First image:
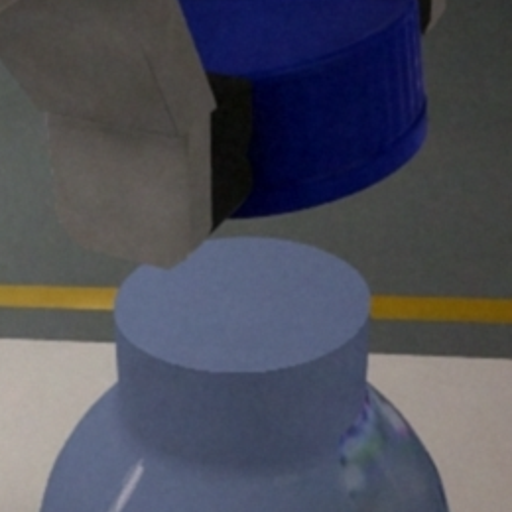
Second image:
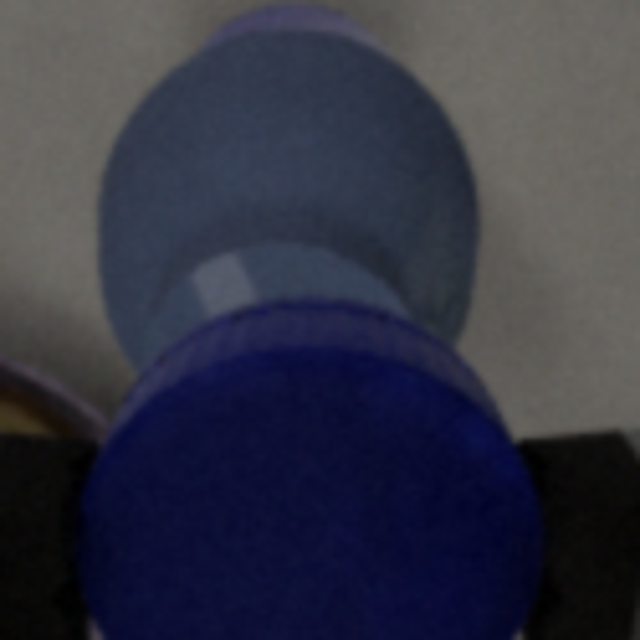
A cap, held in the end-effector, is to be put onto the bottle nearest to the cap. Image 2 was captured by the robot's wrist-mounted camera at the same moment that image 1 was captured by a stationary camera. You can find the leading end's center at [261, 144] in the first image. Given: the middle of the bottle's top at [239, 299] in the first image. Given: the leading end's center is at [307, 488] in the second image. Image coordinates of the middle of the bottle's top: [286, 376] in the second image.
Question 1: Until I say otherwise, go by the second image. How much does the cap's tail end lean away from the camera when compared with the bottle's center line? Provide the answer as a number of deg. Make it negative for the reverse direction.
-7.5
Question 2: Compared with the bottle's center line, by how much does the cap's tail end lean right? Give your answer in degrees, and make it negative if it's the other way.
-0.8
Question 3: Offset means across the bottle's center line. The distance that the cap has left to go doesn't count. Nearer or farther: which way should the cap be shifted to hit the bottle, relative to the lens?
Nearer
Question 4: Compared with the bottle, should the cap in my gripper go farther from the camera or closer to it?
It should go closer to the camera.
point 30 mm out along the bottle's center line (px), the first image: [240, 105]
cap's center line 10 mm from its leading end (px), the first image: [252, 73]
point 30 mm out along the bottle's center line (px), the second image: [284, 506]
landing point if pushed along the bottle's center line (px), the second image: [304, 390]
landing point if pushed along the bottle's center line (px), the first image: [259, 294]
